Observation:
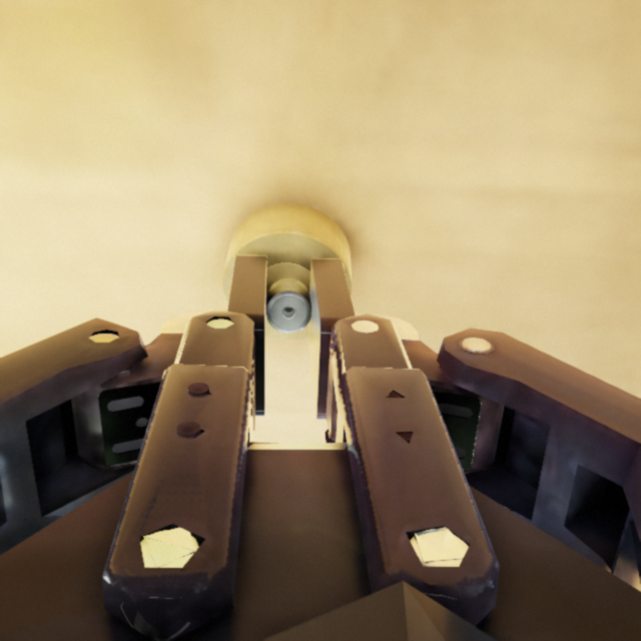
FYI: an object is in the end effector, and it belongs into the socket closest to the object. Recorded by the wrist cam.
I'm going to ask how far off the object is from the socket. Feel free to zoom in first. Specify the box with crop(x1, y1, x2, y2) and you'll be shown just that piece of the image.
crop(230, 230, 340, 340)
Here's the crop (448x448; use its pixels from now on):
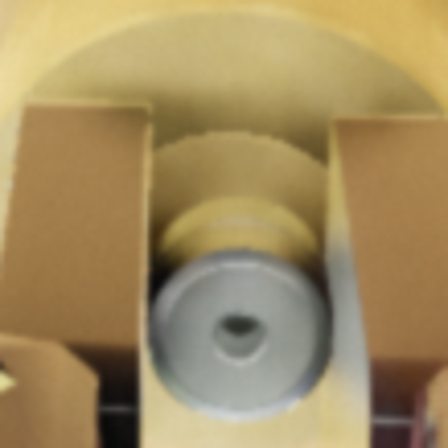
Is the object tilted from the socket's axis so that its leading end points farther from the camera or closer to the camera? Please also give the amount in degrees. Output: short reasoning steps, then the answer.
If it were straight, the object would be seen about 34° from end-on
It's seen about 17° from end-on
Its rear end leans 34 - 17 = 17° closer to the camera, so its leading end points farther from the camera
So: 17 degrees farther
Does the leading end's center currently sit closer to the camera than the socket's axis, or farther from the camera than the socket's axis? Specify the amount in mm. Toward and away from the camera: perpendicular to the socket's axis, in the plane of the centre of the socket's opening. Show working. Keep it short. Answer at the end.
Leading end at (238, 282), socket at (232, 242)
Gap along the axis ≈ 4.2 mm
Pushed straight in, it lands at (241, 242)
Its miss has a component of 0.9 px closer to the camera
Scale that way ≈ 14.13 px/mm
Offset = 0.9 / 14.13 = 0.1 mm
So: 0.1 mm closer
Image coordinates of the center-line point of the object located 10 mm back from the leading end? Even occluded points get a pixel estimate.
(239, 334)
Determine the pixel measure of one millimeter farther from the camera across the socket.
14.1
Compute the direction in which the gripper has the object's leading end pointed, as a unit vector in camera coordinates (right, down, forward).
[-0.05, -0.32, 0.95]
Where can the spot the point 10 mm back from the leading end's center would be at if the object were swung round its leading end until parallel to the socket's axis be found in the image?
(229, 383)
